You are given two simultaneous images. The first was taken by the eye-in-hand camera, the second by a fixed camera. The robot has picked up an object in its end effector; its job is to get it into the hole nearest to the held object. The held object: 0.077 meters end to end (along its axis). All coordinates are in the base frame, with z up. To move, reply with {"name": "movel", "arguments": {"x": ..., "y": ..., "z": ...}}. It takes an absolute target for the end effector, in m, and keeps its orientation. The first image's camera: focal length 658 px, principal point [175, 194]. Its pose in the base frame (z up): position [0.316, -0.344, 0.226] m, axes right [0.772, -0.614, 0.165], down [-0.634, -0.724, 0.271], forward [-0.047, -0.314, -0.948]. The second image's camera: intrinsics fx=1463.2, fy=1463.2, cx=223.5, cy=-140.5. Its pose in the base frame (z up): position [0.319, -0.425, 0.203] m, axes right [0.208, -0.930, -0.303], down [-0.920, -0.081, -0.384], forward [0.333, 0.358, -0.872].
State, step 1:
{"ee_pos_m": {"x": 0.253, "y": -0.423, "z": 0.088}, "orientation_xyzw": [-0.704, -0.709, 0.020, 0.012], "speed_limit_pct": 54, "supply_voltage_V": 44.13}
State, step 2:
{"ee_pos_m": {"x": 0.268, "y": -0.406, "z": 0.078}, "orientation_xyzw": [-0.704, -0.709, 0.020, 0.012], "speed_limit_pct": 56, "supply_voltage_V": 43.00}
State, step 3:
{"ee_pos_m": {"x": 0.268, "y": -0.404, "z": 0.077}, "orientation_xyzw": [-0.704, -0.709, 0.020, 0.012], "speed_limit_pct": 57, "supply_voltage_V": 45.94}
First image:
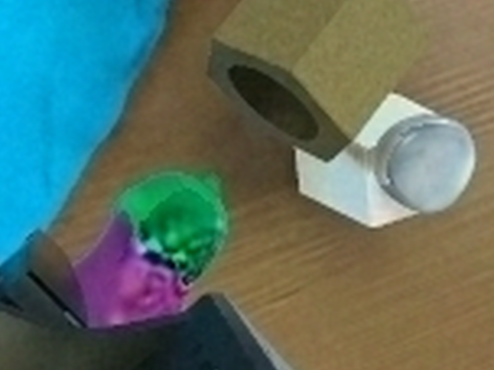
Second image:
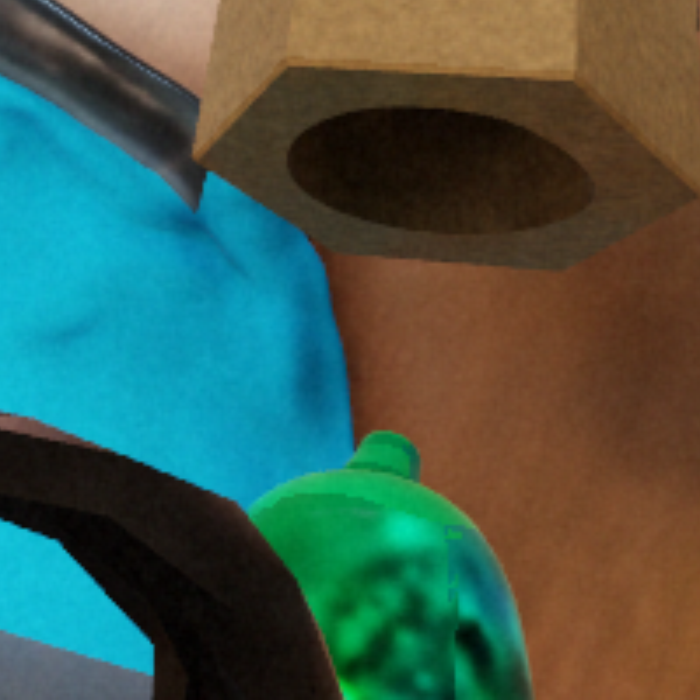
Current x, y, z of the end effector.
{"x": 0.268, "y": -0.404, "z": 0.077}
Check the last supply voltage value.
45.94 V
